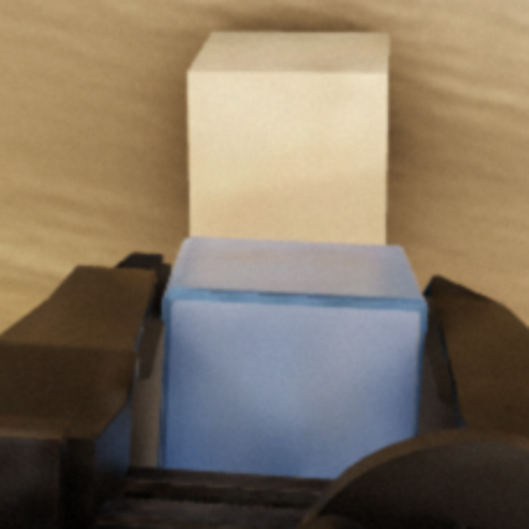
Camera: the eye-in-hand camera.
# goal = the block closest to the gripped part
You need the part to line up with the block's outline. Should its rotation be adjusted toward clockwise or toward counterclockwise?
It should be adjusted toward counterclockwise.
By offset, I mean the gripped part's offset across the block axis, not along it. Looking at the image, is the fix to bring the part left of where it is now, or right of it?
The fix is to bring it left.
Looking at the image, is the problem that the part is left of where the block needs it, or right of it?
It's right of it.
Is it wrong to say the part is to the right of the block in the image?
No
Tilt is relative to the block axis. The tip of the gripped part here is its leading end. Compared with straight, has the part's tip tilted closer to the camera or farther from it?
Farther from the camera.
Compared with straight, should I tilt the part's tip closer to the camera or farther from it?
Closer to the camera.
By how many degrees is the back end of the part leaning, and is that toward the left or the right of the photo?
3°, toward the right.
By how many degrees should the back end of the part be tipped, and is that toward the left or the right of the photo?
3°, toward the left.
